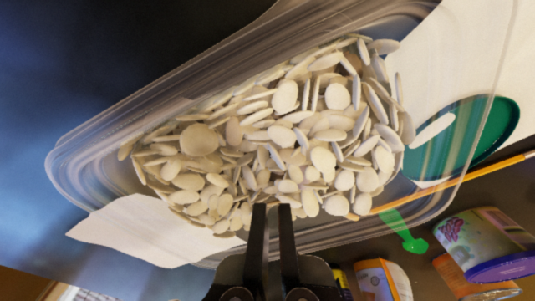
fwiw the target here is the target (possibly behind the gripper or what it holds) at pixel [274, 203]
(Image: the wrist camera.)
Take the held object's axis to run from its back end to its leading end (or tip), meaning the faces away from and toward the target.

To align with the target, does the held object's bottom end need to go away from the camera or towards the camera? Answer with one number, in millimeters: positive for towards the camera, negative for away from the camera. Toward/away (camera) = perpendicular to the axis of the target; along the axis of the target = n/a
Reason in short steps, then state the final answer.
Leading end at (276, 215), target at (274, 203)
Gap along the axis ≈ 1.9 mm
Pushed straight in, it lands at (275, 212)
Its miss has a component of 9.6 px away from the camera
Scale that way ≈ 1.07 px/mm
Offset = 9.6 / 1.07 = 9.0 mm
=> +9.0
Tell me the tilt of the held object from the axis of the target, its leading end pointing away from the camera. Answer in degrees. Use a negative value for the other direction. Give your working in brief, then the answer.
If it were straight, the held object would be seen about 58° from end-on
It's seen about 52° from end-on
Its back end leans 58 - 52 = 6° towards the camera, so its leading end points away from the camera
=> +6
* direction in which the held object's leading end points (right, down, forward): [-0.04, -0.51, 0.86]
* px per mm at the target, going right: 1.9
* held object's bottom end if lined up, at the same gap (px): (274, 206)
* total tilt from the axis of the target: 7°
